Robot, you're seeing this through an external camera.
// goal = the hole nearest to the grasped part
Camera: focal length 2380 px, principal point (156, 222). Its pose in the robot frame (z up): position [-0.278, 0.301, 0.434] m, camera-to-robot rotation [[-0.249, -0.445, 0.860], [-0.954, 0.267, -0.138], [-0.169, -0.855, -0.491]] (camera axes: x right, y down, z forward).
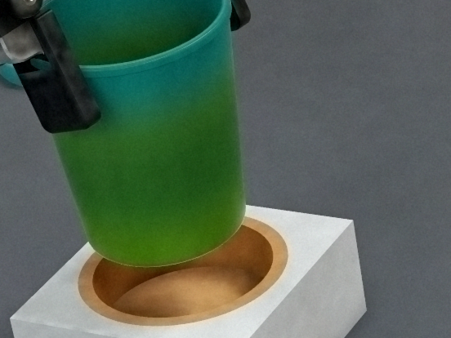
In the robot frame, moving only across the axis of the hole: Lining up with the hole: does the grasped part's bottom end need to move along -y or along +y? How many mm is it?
2.2 mm -y
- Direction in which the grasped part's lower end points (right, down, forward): [0.18, 0.84, 0.51]
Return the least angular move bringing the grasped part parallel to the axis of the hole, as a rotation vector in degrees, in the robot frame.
[1, 1, 0]
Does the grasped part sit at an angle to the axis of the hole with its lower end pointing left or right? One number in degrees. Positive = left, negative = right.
-1
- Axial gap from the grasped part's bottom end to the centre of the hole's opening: 15.9 mm
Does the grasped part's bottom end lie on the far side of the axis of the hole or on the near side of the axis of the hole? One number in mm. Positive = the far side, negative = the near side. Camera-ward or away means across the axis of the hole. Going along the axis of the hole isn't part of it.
0.8
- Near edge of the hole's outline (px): (191, 314)
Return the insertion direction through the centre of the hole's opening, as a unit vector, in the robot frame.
[0.00, 0.00, -1.00]
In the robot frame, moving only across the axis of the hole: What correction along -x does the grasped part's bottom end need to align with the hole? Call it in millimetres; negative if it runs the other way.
1.2
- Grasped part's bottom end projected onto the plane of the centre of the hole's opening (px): (175, 267)
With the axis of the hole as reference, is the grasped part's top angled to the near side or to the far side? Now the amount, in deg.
1° to the near side
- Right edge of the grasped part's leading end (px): (245, 210)
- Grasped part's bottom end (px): (167, 225)
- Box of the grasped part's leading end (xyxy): [89, 184, 245, 269]
